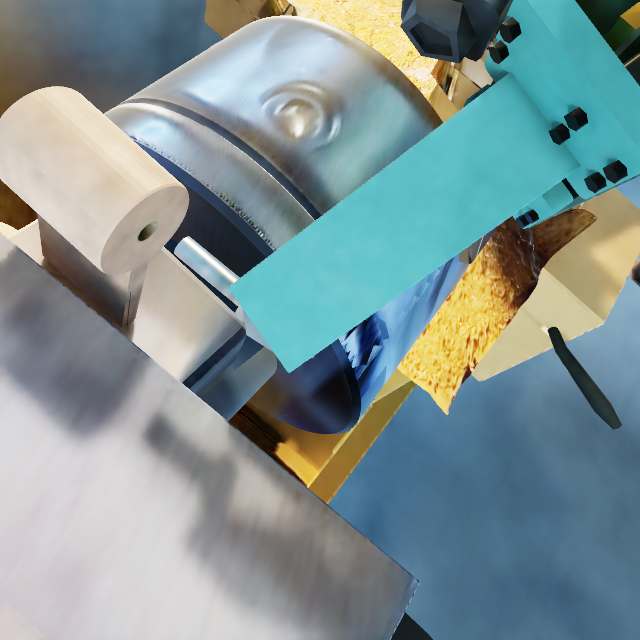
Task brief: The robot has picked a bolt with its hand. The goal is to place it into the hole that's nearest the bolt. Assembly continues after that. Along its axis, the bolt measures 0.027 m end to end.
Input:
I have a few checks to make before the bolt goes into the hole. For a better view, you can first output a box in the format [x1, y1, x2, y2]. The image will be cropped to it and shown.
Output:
[100, 180, 250, 330]
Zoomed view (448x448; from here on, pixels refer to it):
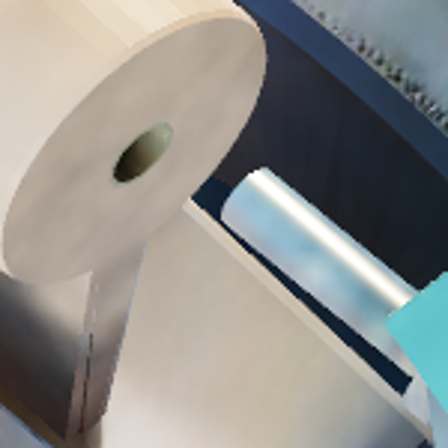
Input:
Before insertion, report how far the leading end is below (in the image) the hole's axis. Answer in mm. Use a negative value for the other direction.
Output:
-3.4
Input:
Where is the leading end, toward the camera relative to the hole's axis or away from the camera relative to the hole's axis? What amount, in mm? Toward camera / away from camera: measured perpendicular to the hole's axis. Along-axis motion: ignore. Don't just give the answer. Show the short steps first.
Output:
Leading end at (245, 195), hole at (141, 154)
Gap along the axis ≈ 12.2 mm
Pushed straight in, it lands at (141, 102)
Its miss has a component of 36.7 px toward the camera
Scale that way ≈ 4.88 px/mm
Offset = 36.7 / 4.88 = 7.5 mm
So: toward, 7.5 mm
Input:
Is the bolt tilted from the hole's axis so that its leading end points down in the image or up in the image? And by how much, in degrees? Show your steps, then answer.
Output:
Leading end at (245, 195)
10 mm back along its center line: (334, 268)
If it were straight, that would be at (331, 272)
The difference has a component of 5.3 px up in the image
At about 11.71 px/mm, that's 5.3 / 11.71 = 0.5 mm
Its tail end leans asin(0.5 / 10) = 3° that way, so its leading end points down in the image
So: down, 3 degrees
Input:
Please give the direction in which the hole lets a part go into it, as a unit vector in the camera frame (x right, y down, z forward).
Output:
[-0.75, -0.67, 0.04]
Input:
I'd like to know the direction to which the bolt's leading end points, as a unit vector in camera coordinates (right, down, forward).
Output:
[-0.77, -0.63, 0.04]
